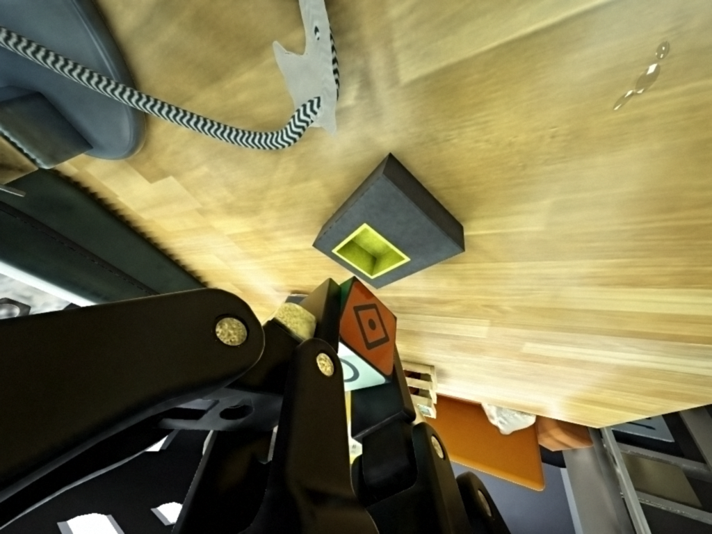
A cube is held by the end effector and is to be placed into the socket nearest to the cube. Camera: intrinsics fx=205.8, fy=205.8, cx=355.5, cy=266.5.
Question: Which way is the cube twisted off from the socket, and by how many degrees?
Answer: Clockwise, 6°
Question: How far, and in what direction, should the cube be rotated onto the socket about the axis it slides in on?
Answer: 6 degrees counterclockwise
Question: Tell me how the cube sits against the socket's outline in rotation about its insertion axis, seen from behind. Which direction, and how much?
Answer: Clockwise, 6 degrees
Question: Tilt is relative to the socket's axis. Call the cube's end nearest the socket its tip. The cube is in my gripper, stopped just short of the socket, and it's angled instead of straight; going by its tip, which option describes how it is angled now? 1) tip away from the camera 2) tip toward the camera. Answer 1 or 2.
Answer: 1
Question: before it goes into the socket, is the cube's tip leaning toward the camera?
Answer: no
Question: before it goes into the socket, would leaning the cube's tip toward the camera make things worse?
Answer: no
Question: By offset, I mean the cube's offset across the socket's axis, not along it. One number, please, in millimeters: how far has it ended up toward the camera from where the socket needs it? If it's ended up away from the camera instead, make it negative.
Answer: +10.4 mm
